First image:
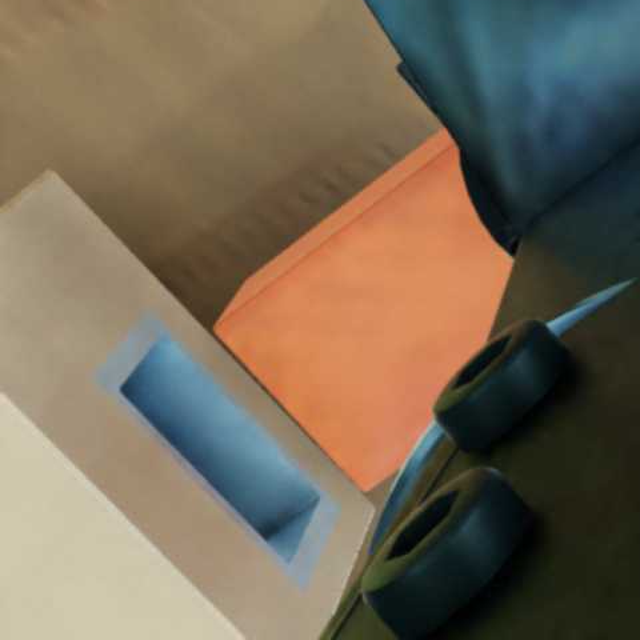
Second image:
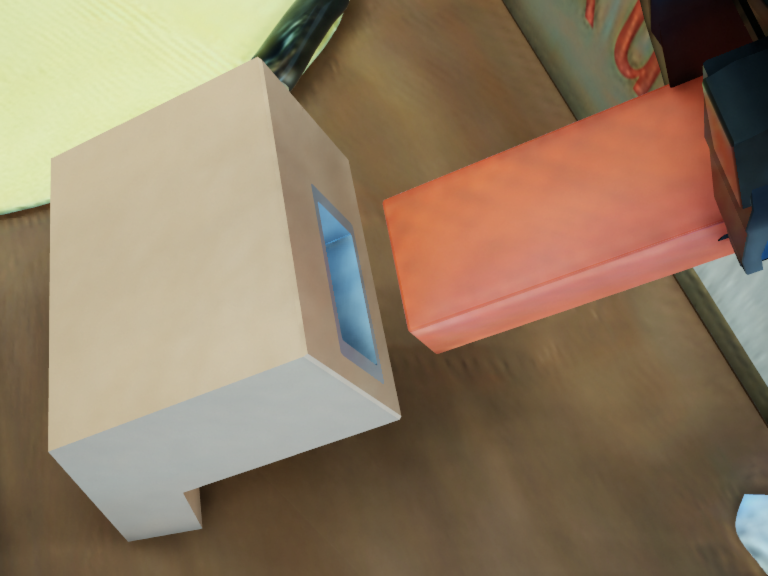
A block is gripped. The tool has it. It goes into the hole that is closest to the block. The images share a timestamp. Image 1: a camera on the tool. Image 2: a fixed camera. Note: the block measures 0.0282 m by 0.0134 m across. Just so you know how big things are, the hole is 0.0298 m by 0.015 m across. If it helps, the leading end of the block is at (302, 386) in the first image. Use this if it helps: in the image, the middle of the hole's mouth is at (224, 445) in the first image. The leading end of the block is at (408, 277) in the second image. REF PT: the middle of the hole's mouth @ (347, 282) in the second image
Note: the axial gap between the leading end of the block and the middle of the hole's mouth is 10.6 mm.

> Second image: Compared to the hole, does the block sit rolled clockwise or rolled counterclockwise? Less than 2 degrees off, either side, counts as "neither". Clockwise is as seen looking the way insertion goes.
neither
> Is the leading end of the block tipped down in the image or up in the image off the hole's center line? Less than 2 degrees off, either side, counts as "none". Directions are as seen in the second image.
none
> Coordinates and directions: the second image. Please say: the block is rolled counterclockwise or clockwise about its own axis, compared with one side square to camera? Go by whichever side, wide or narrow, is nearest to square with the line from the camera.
clockwise
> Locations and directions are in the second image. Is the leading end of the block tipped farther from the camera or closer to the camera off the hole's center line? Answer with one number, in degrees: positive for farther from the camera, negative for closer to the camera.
1.5
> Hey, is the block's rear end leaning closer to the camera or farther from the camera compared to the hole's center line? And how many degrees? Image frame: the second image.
closer, 1.5 degrees
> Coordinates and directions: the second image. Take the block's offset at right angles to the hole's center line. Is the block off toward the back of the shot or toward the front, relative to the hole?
Toward the back
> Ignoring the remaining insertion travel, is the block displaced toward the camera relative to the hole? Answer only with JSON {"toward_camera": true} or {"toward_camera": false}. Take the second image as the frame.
{"toward_camera": false}
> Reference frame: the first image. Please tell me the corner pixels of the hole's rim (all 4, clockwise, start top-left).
(163, 332), (321, 496), (289, 565), (118, 389)
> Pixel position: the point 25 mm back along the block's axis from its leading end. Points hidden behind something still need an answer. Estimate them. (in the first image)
(452, 273)
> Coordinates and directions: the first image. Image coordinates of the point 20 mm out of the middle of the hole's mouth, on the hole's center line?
(342, 352)
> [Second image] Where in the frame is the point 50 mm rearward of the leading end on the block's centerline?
(672, 178)
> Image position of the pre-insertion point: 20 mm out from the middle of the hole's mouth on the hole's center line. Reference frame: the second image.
(444, 244)
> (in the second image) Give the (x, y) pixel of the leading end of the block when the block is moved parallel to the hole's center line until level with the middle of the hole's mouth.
(358, 296)
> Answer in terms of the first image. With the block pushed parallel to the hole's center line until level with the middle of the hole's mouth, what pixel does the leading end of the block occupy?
(241, 434)
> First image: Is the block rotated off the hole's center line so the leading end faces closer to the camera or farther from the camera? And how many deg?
farther, 0.6 degrees
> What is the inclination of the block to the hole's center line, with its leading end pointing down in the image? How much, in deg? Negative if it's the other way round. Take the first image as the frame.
-1.5
